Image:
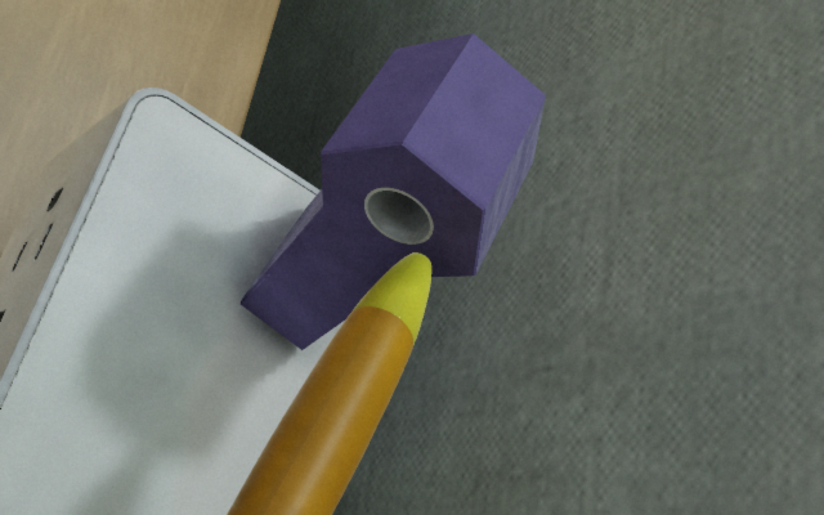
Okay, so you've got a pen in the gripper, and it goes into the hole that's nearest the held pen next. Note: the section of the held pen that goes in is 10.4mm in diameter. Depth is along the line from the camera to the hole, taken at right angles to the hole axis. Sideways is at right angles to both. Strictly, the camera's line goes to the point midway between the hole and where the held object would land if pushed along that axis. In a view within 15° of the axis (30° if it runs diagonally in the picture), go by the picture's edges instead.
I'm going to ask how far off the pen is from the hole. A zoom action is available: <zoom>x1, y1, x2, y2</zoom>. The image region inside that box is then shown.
<zoom>260, 130, 610, 480</zoom>
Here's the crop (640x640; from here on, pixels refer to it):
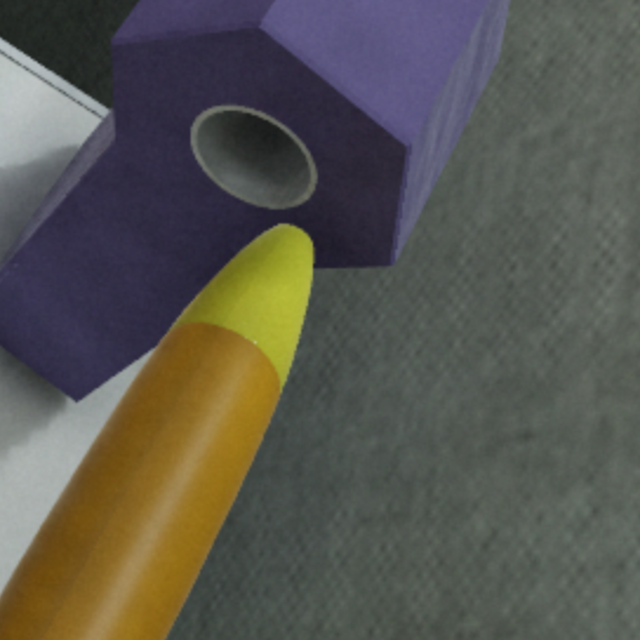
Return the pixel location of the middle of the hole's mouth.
x=252, y=158
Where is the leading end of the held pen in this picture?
x=292, y=240
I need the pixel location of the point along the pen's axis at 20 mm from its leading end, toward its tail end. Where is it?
x=202, y=403
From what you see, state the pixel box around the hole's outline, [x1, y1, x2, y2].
[196, 110, 310, 203]
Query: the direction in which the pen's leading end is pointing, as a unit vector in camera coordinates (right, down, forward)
[0.37, -0.66, 0.65]
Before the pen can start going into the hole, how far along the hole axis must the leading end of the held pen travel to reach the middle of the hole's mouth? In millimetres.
6.1 mm
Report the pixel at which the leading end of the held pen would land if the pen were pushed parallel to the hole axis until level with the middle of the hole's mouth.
x=318, y=193
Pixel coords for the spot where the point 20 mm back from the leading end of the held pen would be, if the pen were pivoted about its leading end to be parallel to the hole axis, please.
x=195, y=410
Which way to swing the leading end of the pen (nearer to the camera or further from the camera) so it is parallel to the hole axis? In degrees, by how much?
4° nearer
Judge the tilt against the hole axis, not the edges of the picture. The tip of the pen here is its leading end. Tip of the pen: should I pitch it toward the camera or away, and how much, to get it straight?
Toward, 4°
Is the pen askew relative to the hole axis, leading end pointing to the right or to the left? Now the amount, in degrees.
1° left
